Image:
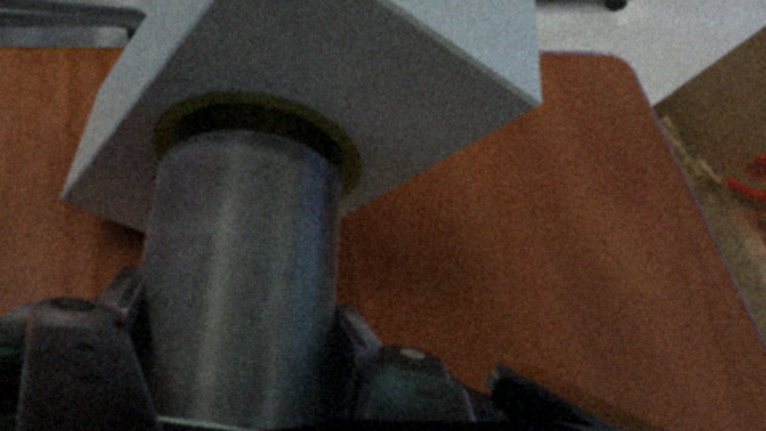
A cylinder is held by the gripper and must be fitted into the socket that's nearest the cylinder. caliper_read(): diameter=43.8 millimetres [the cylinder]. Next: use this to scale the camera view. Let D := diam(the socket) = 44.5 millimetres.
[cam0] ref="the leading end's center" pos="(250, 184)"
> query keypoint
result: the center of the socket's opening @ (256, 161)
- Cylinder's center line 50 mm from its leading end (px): (225, 392)
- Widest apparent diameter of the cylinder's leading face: 184 px
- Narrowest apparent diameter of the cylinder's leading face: 96 px
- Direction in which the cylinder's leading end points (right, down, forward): [0.08, -0.88, 0.47]
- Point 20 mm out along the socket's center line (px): (243, 230)
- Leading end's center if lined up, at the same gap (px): (251, 190)
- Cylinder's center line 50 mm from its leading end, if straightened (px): (210, 390)
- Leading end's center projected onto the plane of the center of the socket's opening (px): (256, 155)
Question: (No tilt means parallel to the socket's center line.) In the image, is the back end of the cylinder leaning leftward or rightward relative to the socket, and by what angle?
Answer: Rightward, 3°
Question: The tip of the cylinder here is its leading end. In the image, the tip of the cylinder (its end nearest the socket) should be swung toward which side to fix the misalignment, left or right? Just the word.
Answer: right
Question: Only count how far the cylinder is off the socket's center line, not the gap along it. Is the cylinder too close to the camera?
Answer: Yes.
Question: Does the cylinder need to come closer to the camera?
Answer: No.
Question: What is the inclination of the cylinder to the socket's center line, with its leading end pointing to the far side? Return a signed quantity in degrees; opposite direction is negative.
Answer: 0
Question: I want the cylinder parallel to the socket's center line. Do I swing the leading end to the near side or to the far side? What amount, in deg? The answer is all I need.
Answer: 0°
